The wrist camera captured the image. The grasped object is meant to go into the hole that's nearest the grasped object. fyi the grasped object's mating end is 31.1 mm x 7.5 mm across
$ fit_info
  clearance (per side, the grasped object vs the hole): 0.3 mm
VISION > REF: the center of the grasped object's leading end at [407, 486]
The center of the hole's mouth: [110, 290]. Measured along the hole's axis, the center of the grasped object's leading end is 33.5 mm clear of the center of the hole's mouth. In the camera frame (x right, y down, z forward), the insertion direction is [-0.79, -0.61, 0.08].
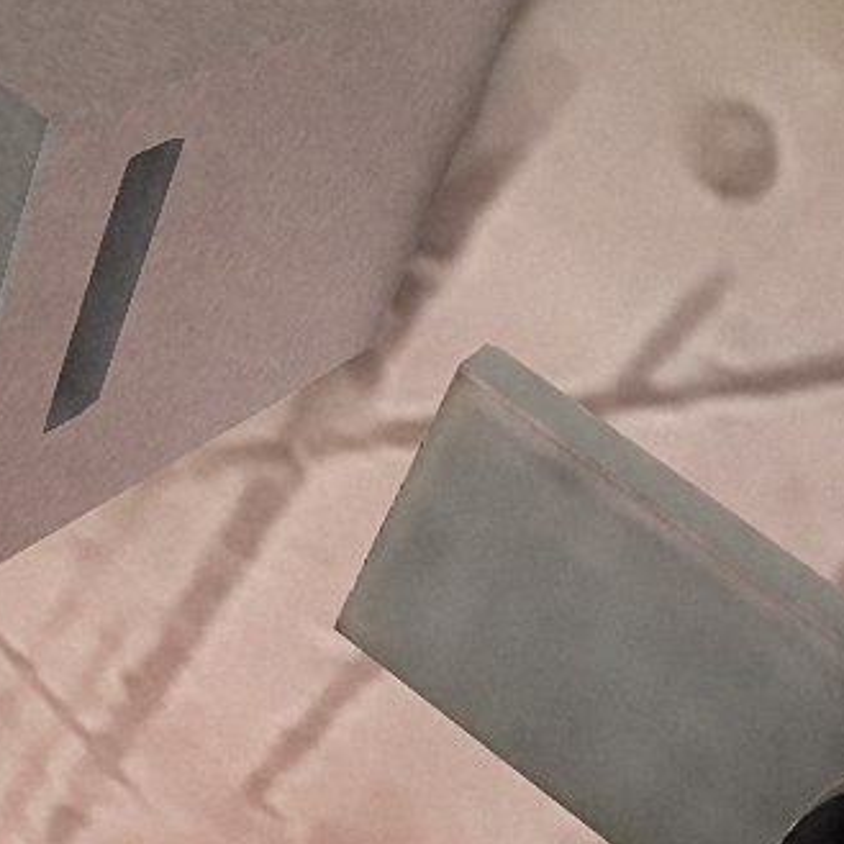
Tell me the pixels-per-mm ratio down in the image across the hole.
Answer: 11.0

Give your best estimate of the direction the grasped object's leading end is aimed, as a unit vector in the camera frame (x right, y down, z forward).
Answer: [-0.80, -0.60, 0.08]

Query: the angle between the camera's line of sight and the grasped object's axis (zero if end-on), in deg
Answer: 75.0°

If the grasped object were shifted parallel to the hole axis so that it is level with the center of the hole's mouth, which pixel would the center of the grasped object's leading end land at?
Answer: [116, 263]

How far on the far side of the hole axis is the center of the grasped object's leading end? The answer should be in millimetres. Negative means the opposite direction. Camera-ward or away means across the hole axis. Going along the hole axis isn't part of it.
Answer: -2.4

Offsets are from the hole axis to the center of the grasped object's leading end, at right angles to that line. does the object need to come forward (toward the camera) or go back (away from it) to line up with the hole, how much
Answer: back, 2.4 mm

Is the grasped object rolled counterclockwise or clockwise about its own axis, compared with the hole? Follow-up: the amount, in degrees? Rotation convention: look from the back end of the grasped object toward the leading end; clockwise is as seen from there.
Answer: Clockwise, 3.5°

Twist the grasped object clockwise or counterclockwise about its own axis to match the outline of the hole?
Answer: Counterclockwise

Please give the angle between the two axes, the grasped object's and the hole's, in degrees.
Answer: 1.2°
